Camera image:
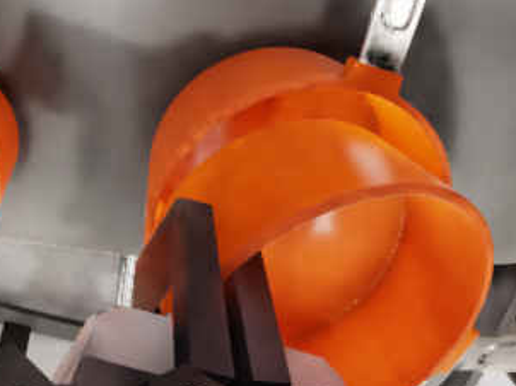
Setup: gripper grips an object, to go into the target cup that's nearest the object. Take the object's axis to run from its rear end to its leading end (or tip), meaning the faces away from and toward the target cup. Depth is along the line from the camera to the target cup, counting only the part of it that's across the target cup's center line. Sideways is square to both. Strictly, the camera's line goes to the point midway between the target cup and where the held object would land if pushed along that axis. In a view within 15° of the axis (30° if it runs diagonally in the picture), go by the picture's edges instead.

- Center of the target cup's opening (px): [310, 236]
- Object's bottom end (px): [287, 247]
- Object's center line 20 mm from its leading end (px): [319, 298]
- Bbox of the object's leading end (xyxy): [146, 117, 407, 344]
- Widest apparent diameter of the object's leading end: 280 px
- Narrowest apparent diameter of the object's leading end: 205 px
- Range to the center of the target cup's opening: 14.4 cm
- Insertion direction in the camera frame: [-0.16, -0.28, 0.95]
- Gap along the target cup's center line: 9.5 mm
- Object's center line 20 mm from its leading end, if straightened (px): [310, 297]
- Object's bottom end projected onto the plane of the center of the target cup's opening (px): [278, 227]
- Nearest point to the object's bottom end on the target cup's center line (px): [320, 255]
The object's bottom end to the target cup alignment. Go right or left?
Right
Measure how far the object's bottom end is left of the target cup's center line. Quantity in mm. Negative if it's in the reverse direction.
+6.5
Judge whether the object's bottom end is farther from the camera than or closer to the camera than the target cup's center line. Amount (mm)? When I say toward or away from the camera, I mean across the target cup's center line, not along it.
7.5 mm closer
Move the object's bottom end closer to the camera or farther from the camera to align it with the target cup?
Farther
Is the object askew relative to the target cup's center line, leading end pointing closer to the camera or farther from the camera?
Closer
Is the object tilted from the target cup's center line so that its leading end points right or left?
Left
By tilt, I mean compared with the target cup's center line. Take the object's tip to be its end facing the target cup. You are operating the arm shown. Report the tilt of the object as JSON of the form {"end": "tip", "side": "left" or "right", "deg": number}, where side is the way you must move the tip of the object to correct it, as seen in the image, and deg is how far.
{"end": "tip", "side": "right", "deg": 5}
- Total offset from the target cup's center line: 9.9 mm
